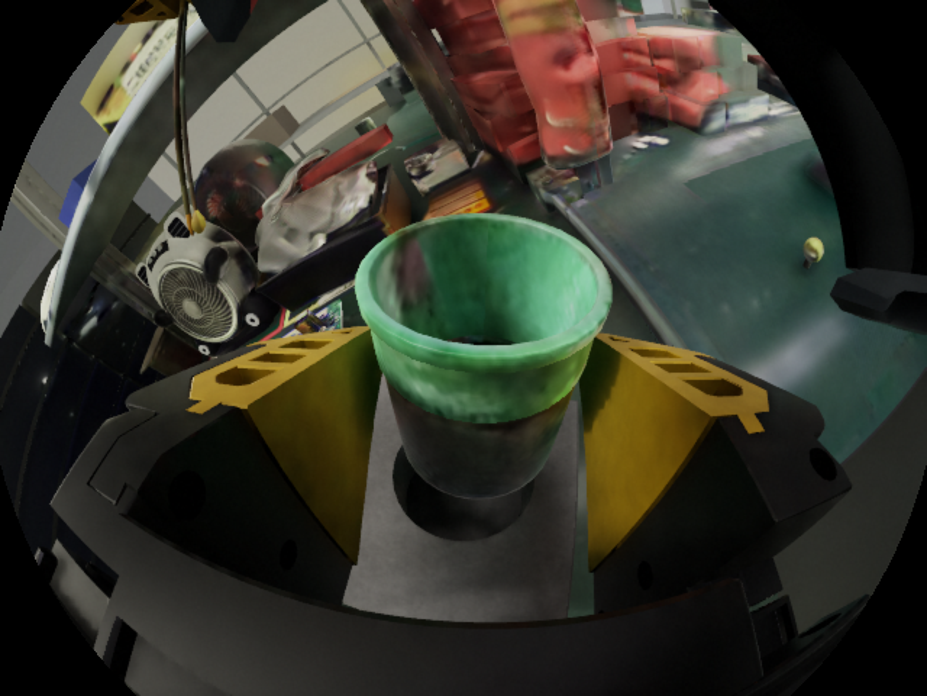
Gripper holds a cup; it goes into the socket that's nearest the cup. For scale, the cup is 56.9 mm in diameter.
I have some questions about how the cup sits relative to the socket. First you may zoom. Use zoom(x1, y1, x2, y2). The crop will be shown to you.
zoom(240, 196, 740, 696)
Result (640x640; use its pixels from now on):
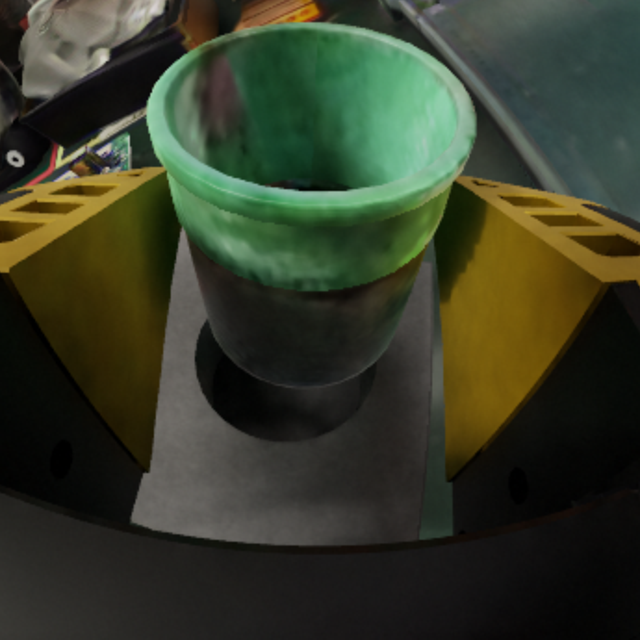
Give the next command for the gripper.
Shift the cup 4.9 mm to the left and 10.1 mm nearer to the camera. Then slide it straight in.
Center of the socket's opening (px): [285, 353]
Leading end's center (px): [303, 297]
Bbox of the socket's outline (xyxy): [195, 277, 376, 442]
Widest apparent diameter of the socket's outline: 182 px
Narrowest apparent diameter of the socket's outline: 164 px
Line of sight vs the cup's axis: 30°
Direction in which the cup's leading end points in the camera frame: [0.01, 0.69, 0.72]
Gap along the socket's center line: 19.0 mm
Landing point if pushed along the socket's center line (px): [302, 325]
